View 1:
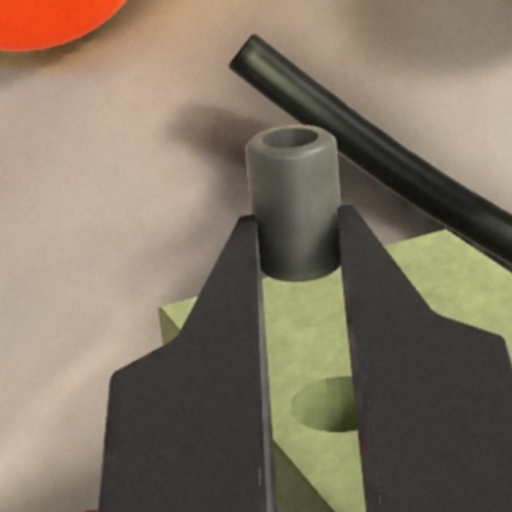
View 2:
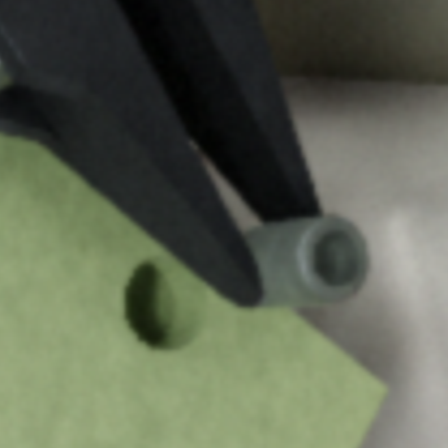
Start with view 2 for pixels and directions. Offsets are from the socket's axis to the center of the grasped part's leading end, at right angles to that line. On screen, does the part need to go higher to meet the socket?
No
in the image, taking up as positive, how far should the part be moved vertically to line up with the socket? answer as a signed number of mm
-3.1 mm
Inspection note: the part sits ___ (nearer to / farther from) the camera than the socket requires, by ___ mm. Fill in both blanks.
Farther from, 2.2 mm
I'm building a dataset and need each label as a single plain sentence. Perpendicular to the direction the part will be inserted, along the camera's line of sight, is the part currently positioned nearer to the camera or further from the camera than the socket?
It is positioned further from the camera.
